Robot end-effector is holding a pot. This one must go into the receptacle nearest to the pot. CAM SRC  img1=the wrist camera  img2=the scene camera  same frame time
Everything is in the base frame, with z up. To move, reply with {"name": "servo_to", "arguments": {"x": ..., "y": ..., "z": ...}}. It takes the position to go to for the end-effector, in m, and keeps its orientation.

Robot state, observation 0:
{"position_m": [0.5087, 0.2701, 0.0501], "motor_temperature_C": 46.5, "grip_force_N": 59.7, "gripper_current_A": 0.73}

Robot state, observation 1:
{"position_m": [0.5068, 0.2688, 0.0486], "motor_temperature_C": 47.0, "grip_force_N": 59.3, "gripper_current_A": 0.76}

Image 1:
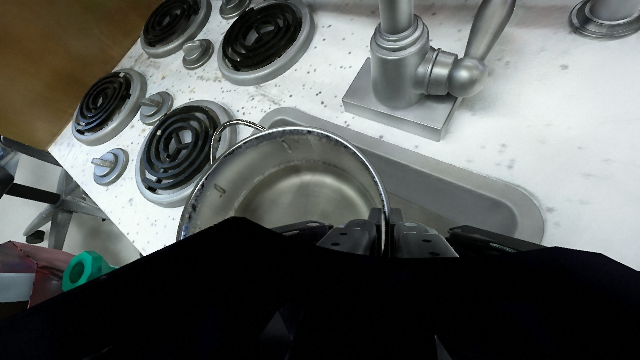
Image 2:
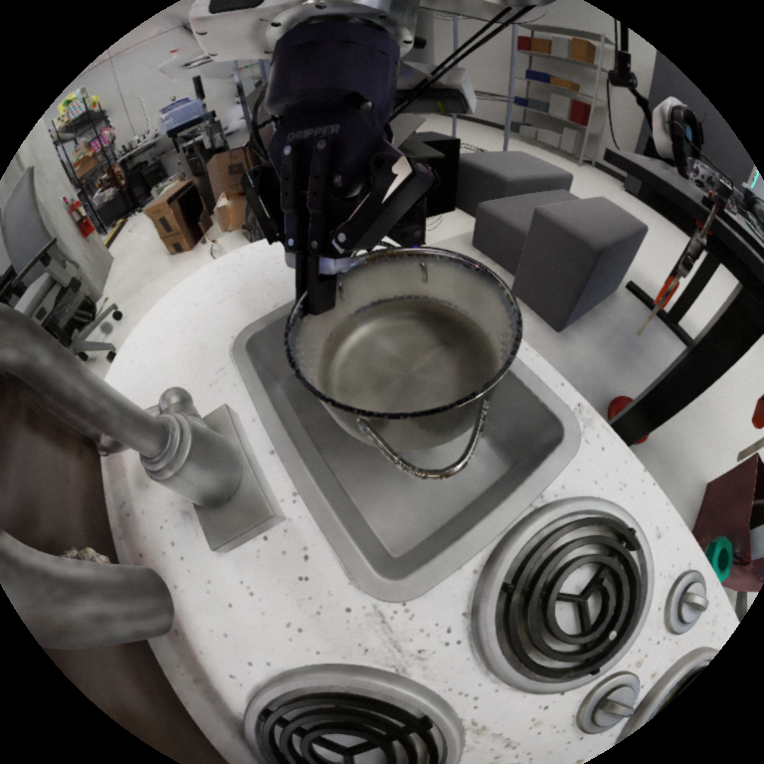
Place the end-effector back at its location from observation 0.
{"name": "servo_to", "arguments": {"x": 0.5087, "y": 0.2701, "z": 0.0501}}
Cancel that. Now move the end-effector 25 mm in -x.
{"name": "servo_to", "arguments": {"x": 0.4818, "y": 0.2688, "z": 0.0486}}
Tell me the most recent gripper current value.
0.76 A
